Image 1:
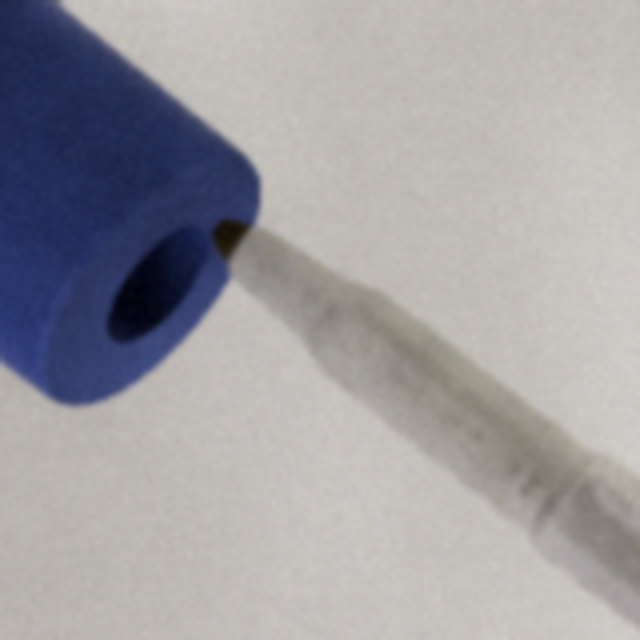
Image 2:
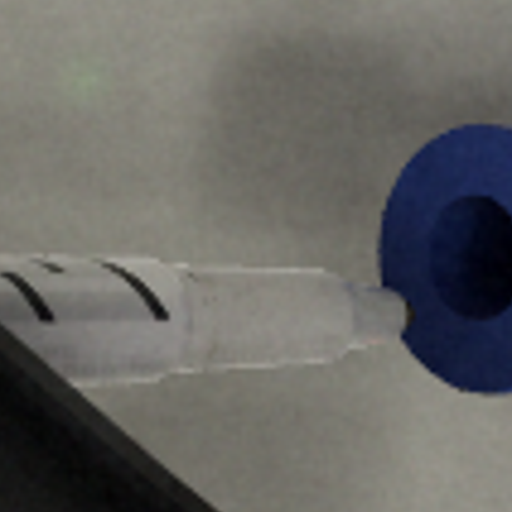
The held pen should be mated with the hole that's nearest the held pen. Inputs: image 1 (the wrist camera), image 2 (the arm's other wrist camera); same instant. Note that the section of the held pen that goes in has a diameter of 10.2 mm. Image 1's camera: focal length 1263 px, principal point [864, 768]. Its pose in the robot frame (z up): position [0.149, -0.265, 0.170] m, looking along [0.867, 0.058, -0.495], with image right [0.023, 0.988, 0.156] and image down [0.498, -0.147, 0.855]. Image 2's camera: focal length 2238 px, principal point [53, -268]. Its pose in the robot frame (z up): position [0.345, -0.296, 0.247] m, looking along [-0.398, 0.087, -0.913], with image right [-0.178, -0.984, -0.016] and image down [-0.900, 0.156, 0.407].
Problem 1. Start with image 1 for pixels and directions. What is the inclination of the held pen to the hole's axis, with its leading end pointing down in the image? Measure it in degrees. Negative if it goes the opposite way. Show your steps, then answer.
Leading end at [218, 227]
30 mm back along its center line: [552, 485]
If it were straight, that would be at [550, 489]
The difference has a component of 3.3 px up in the image
At about 12.45 px/mm, that's 3.3 / 12.45 = 0.3 mm
Its rear end leans asin(0.3 / 30) = 1° that way, so its leading end points down in the image
Answer: 1
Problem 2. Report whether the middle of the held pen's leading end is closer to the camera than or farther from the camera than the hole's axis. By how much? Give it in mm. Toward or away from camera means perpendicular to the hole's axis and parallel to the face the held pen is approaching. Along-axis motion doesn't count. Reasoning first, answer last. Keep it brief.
Image 1: leading end at [218, 227], hole at [159, 285]
Image 2: leading end at [408, 313], hole at [475, 257]
Let g be the gap along the axis, d the offset away from image 1's camera, and s the offset downward in image 1
s ≈ -6.2 mm
In image 1 it looks 0.6 mm out along the axis: 0.94 g + 0.33 d + 0.01 s = 0.6
In image 2 it looks 5.3 mm across the axis (down is positive): -1.0 d - 0.06 s = 5.3
Solving: g = 2.4 mm, d = -4.9 mm
Answer: closer, 4.9 mm
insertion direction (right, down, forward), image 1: [-0.76, -0.59, -0.25]
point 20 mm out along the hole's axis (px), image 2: [321, 252]
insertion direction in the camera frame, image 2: [0.77, 0.17, 0.61]
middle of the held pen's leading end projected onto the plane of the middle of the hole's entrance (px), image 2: [426, 314]
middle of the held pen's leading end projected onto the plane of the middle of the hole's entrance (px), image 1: [188, 204]
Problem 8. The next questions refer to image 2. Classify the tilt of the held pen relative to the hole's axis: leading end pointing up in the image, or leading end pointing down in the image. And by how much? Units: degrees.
up, 1°
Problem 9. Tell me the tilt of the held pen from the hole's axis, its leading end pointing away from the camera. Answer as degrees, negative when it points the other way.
0
